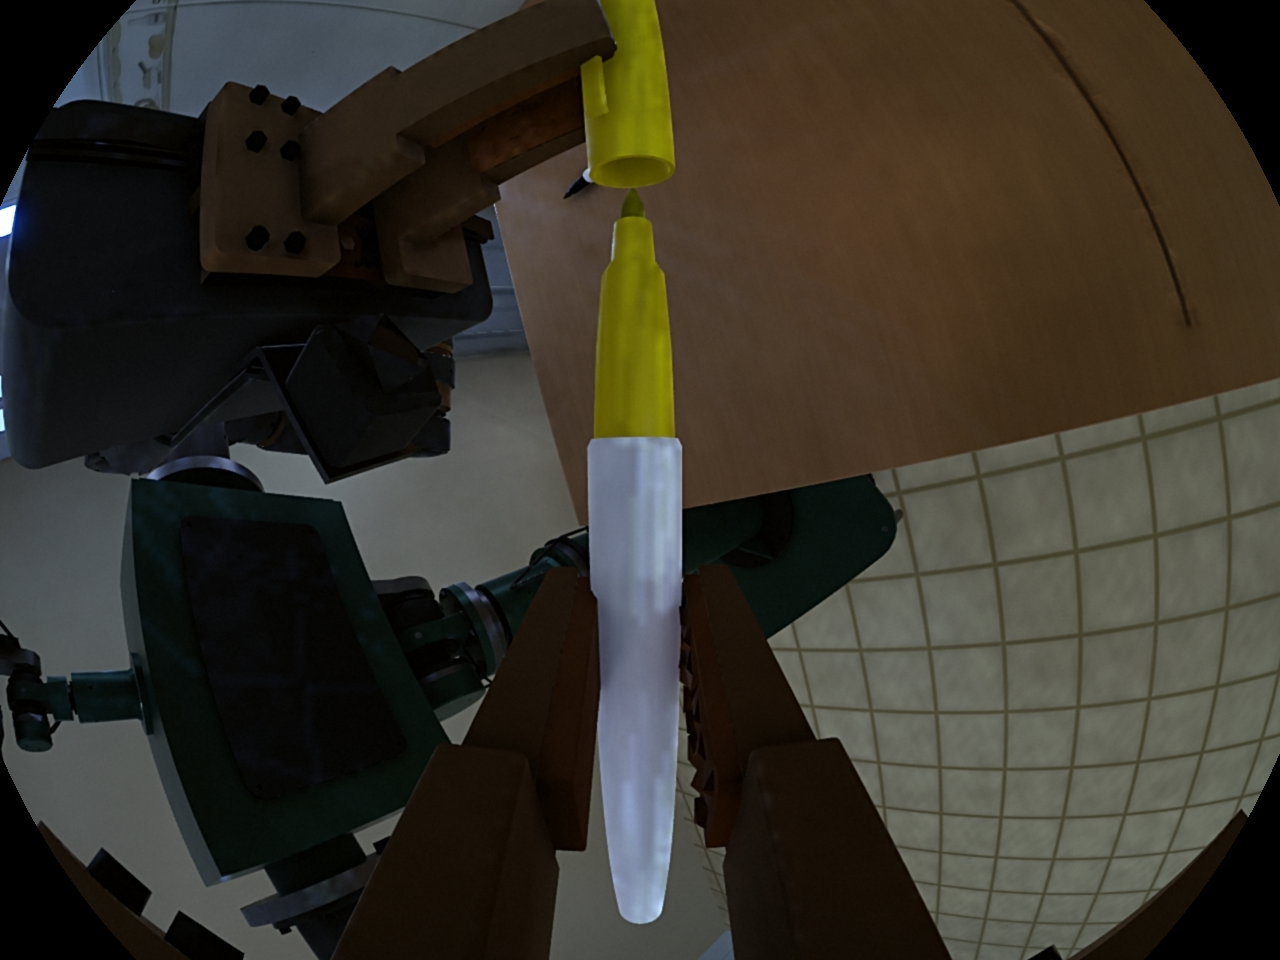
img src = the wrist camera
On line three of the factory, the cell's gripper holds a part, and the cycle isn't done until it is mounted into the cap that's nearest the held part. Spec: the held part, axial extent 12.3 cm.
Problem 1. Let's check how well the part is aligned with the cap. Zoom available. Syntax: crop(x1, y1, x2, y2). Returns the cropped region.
crop(500, 20, 840, 360)
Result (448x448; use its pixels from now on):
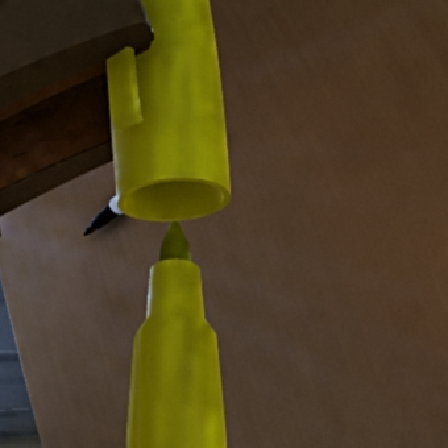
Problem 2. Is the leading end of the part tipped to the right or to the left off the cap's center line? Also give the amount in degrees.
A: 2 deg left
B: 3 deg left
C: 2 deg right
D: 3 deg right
D
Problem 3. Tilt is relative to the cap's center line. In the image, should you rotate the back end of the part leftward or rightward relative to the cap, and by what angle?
Rightward, 3°
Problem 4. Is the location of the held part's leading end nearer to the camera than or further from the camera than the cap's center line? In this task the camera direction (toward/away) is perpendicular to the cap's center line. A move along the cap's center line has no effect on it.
nearer
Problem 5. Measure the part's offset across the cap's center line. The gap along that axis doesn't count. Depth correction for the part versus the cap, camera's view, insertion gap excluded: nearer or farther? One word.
farther
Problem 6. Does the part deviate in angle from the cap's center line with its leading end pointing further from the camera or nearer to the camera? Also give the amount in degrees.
further, 10 deg
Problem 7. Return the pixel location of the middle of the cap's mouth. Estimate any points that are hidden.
[173, 201]
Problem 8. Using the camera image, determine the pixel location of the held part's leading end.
[174, 224]
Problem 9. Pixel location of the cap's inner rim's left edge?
[124, 205]
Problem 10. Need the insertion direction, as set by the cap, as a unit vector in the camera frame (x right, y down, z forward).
[-0.07, -0.97, -0.22]
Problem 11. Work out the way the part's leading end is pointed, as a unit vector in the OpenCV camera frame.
[-0.01, -1.00, -0.04]
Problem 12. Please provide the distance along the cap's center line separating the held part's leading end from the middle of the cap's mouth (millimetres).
4.8 mm
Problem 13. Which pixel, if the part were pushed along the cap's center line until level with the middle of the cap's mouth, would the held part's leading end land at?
[171, 186]
